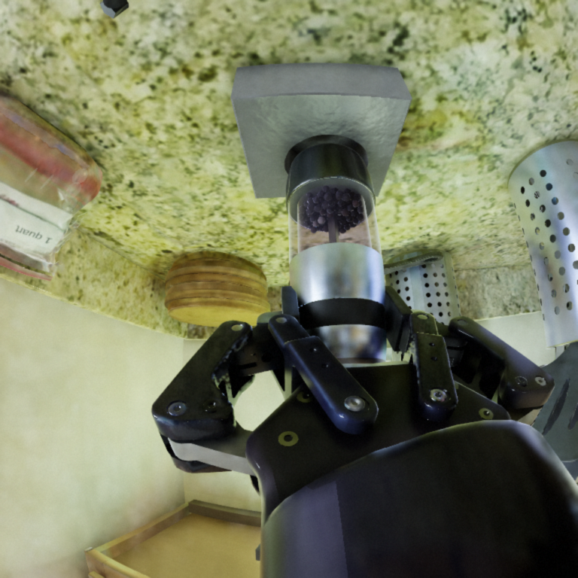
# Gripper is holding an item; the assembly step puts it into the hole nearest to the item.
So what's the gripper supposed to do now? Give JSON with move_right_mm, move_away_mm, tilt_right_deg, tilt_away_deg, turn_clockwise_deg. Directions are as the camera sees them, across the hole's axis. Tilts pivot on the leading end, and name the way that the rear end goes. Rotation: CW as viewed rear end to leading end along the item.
{"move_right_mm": -0.2, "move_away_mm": -2.6, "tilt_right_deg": 0, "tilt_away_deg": 5, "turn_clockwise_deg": 0}
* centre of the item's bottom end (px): (327, 169)
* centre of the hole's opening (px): (326, 164)
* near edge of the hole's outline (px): (323, 134)
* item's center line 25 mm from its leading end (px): (330, 195)
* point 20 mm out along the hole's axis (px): (328, 185)
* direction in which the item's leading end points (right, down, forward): [0.00, -0.92, 0.39]
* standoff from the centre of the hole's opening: 3.1 mm
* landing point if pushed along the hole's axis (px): (327, 166)
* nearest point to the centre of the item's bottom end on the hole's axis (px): (326, 167)
